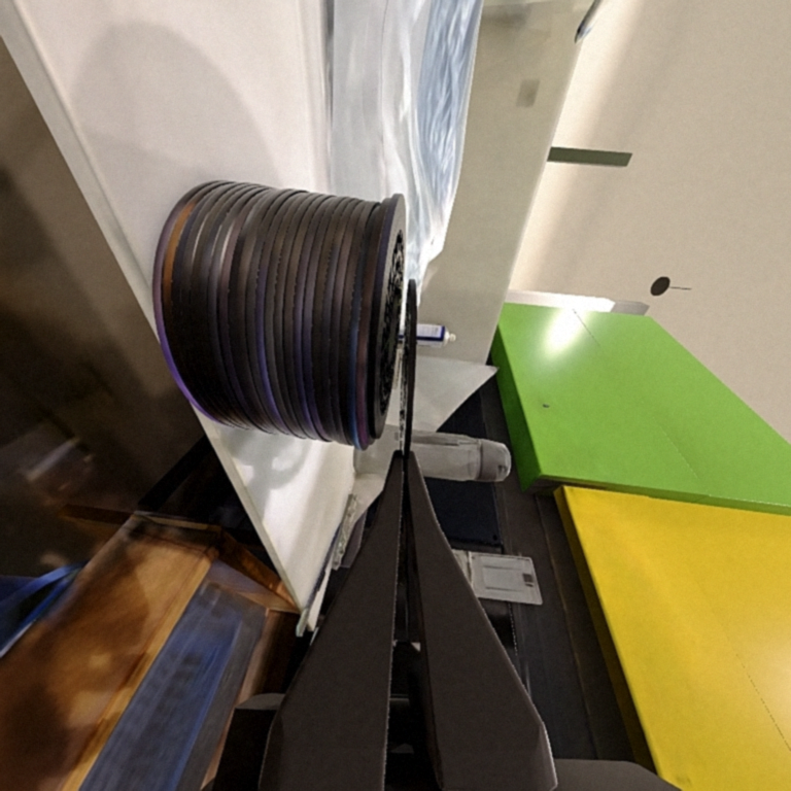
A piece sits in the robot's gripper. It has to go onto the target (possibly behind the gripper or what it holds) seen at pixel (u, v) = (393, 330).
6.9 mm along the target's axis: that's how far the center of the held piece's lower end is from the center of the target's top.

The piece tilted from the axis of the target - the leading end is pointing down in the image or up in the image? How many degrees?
4° down

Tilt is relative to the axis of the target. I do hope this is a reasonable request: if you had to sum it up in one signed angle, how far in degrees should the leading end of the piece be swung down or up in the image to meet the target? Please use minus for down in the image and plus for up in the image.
+4°

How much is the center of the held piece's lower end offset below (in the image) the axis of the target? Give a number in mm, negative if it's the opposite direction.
23.8

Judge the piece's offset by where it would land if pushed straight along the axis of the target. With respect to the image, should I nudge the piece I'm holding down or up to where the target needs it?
up

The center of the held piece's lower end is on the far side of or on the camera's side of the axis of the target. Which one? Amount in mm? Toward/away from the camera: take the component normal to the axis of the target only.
Unclear from this view: probably between 9.0 mm to the far side and 24.0 mm to the far side. A closer look or another angle would help.

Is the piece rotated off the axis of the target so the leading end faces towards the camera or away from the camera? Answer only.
towards

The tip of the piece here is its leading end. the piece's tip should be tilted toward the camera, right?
no
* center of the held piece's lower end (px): [403, 380]
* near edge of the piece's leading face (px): [407, 392]
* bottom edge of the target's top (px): [382, 435]
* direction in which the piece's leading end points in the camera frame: [-1.00, -0.05, -0.01]
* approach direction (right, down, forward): [-0.99, -0.12, 0.04]
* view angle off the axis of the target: 85°
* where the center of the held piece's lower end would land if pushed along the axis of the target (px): [390, 379]
